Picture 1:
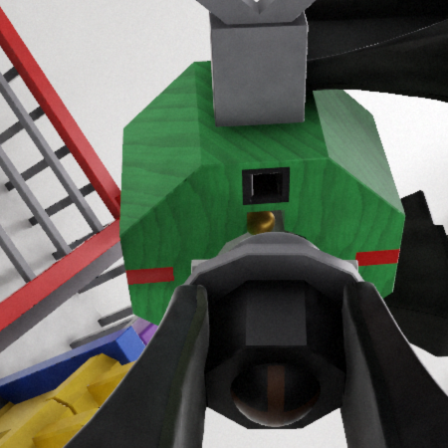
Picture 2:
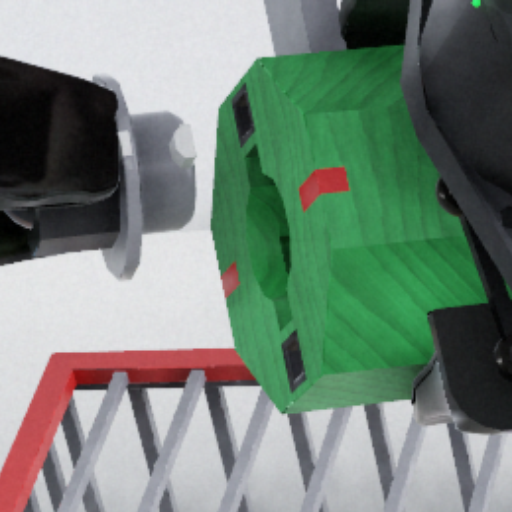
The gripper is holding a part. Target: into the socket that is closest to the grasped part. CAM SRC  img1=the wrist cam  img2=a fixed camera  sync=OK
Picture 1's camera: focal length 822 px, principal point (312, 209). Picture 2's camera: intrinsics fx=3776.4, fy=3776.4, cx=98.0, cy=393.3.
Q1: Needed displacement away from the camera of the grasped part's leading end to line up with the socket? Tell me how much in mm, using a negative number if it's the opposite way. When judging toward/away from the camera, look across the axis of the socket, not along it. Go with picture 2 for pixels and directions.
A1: -4.4
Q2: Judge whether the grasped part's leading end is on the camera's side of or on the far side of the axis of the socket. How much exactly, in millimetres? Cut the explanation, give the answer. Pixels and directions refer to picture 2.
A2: 4.4 mm to the far side
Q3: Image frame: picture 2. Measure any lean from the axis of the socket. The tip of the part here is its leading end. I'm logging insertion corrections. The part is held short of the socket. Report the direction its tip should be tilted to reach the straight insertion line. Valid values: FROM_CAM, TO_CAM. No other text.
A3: FROM_CAM
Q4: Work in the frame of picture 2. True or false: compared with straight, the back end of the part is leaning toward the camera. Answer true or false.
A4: false
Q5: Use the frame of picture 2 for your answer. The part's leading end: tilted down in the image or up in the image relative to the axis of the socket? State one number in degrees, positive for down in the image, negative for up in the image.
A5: 0
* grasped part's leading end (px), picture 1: (275, 266)
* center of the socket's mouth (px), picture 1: (266, 265)
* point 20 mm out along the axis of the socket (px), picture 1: (275, 331)
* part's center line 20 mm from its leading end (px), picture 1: (275, 340)
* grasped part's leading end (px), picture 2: (184, 169)
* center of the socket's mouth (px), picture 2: (268, 236)
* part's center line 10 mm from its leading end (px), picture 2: (135, 174)
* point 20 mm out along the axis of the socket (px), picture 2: (173, 246)
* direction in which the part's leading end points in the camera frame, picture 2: [0.98, -0.12, 0.18]
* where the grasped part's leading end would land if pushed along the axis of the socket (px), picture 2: (253, 162)
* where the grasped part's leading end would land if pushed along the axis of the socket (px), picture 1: (267, 219)
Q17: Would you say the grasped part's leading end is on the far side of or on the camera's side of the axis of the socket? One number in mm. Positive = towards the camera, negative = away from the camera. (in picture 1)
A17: 15.6
